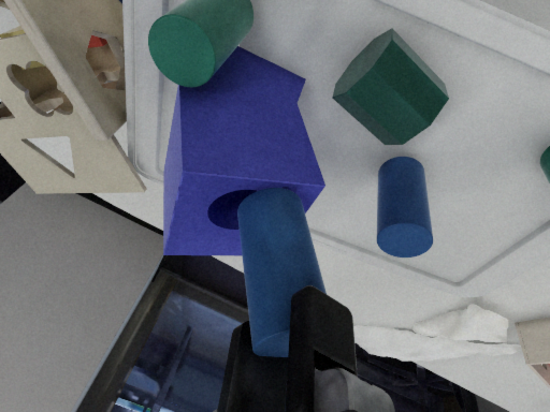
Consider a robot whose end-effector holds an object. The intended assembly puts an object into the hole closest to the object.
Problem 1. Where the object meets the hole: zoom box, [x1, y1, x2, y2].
[150, 130, 390, 370]
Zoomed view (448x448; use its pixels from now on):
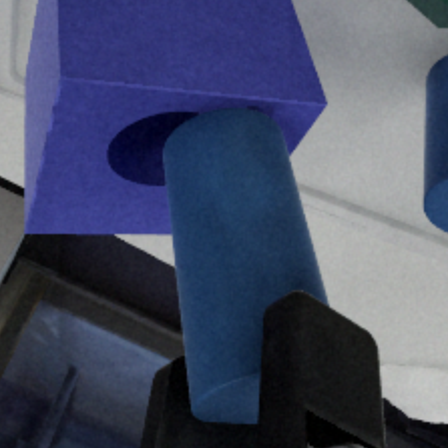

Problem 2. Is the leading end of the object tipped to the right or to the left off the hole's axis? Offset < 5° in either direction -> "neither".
neither

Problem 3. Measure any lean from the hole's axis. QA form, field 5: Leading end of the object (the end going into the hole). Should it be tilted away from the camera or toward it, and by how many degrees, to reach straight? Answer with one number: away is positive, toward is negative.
-3.5°

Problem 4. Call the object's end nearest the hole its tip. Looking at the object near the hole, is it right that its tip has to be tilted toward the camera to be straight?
Yes

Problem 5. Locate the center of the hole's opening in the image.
(171, 151)

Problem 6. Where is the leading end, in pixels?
(223, 147)

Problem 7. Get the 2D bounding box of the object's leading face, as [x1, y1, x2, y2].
[162, 106, 282, 183]

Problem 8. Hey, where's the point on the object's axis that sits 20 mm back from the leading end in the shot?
(237, 217)

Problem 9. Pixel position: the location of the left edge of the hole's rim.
(108, 163)

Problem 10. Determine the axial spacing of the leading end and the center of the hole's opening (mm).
1.6 mm

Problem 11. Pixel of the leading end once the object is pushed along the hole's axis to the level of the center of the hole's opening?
(222, 142)
